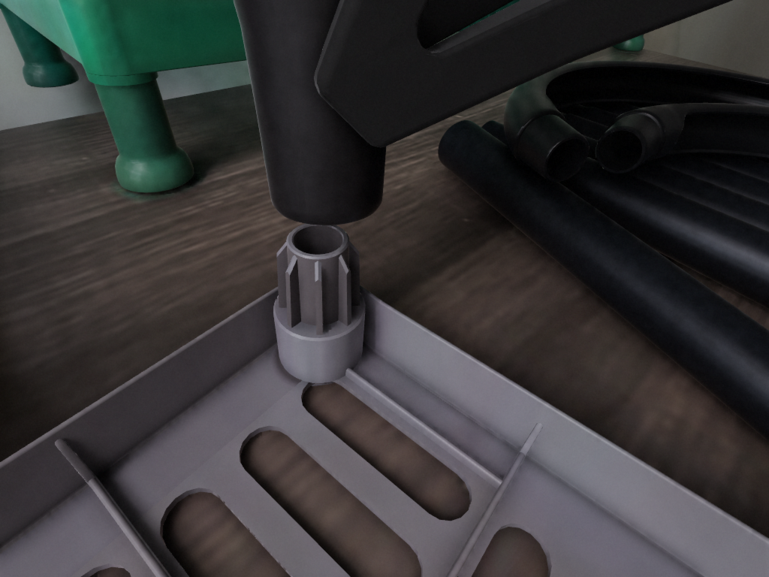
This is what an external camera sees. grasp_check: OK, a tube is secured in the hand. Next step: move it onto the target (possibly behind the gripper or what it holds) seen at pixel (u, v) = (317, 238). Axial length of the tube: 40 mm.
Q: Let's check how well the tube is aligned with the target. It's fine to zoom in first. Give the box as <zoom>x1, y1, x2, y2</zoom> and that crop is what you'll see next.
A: <zoom>150, 20, 520, 390</zoom>
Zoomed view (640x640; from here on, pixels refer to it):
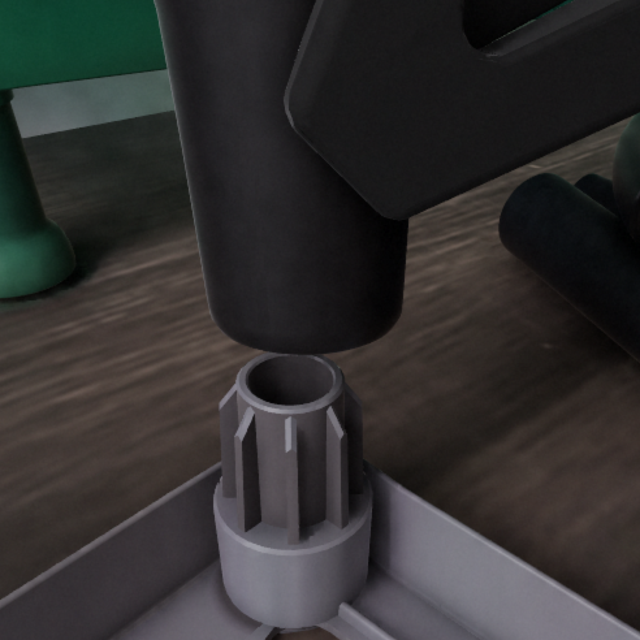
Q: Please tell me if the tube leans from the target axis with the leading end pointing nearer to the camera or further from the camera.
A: Nearer
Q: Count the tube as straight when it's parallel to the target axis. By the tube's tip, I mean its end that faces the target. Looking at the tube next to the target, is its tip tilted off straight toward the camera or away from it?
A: Its tip is tilted off toward the camera.
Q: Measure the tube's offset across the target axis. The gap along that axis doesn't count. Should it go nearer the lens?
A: No
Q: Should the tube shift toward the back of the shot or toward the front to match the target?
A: Toward the back
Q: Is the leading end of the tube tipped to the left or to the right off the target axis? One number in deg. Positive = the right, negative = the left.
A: 1
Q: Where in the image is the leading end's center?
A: (307, 316)
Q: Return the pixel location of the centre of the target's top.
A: (290, 377)
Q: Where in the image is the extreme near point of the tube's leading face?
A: (310, 359)
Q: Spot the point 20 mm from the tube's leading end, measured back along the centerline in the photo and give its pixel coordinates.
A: (299, 137)
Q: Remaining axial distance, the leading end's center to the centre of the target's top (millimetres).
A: 10.9 mm
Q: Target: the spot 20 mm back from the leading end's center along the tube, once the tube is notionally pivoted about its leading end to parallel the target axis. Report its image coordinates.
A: (303, 145)
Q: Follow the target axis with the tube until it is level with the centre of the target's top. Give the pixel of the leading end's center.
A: (309, 389)
